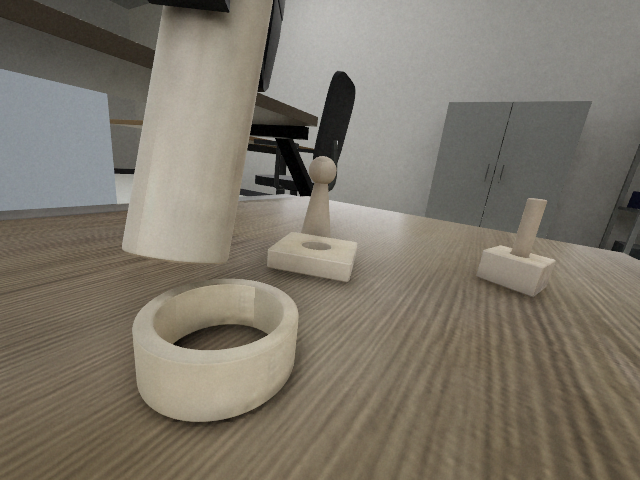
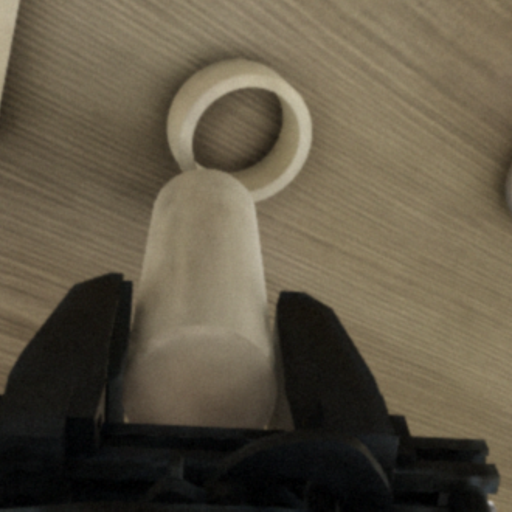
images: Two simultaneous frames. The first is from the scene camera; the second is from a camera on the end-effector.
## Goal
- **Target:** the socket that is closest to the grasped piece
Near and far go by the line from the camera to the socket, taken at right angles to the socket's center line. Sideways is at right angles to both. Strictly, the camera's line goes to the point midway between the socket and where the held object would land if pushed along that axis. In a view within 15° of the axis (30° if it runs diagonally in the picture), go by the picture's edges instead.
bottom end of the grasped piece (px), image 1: [178, 256]
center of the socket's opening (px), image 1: [223, 309]
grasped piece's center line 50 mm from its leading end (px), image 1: [205, 97]
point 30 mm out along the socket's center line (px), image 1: [225, 199]
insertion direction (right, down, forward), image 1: [-0.11, 0.96, 0.27]
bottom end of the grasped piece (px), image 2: [204, 215]
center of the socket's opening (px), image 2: [247, 141]
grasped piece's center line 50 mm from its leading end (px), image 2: [202, 296]
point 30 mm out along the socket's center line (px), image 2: [280, 182]
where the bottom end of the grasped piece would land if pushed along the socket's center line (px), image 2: [197, 203]
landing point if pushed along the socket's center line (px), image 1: [179, 280]
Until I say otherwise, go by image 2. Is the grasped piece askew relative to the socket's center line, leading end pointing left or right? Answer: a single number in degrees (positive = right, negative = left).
14.6
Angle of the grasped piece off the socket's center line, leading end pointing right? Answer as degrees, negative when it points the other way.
14.6
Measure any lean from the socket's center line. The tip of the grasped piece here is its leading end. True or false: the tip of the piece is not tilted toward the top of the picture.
True
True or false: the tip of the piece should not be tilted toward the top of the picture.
False
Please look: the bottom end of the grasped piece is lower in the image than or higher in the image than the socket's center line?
lower
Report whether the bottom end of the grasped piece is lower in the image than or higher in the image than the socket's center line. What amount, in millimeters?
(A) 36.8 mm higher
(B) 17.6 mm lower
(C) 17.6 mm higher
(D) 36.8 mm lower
B
